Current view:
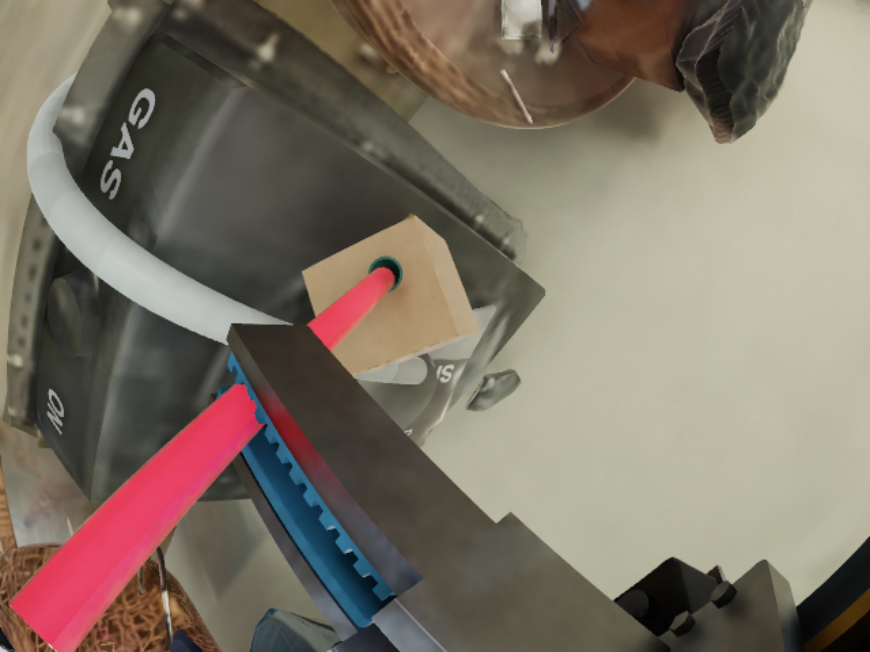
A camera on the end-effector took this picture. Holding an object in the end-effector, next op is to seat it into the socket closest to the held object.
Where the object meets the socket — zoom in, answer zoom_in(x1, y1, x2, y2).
zoom_in(300, 200, 440, 340)
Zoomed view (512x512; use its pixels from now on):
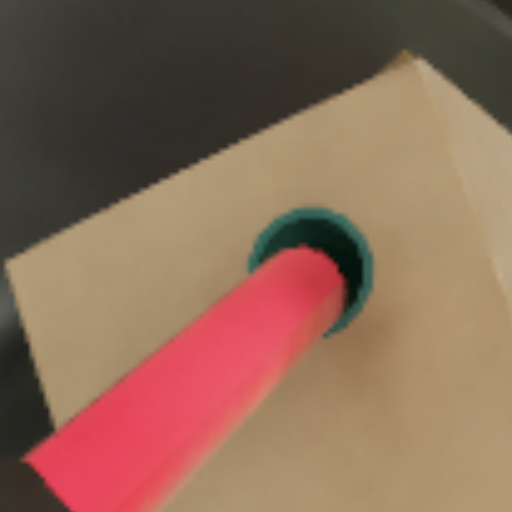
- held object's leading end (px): (300, 292)
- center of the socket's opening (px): (309, 273)
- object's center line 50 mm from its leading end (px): (144, 431)
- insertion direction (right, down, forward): [0.26, 0.00, 0.97]
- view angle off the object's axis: 18.5°
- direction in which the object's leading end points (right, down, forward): [0.12, -0.32, 0.94]
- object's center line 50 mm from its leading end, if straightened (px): (53, 225)
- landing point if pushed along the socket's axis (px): (315, 296)

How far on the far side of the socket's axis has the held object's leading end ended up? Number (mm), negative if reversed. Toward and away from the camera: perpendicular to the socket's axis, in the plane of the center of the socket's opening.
-1.5

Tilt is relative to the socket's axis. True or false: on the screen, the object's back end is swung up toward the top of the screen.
False

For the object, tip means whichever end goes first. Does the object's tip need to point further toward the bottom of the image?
Yes

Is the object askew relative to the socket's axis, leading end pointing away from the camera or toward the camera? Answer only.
away

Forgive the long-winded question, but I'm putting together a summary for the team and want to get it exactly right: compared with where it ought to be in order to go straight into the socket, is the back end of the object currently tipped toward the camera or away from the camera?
Toward
